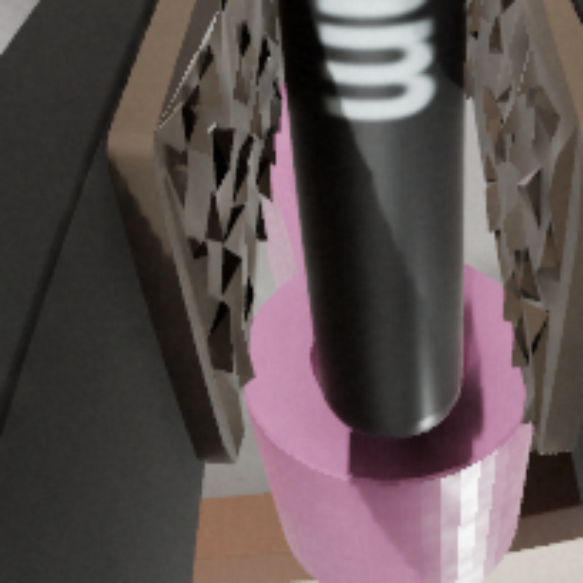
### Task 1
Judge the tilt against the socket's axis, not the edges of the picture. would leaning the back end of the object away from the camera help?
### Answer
no
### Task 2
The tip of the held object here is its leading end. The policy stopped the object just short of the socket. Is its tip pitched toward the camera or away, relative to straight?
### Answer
Its tip is pitched toward the camera.
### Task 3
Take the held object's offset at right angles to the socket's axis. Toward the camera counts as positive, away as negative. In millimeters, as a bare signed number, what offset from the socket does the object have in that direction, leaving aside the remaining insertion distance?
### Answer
7.5
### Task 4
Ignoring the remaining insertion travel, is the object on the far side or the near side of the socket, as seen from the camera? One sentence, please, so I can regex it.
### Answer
It is on the near side.
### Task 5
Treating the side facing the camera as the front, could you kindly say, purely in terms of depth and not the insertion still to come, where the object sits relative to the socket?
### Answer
In front of it
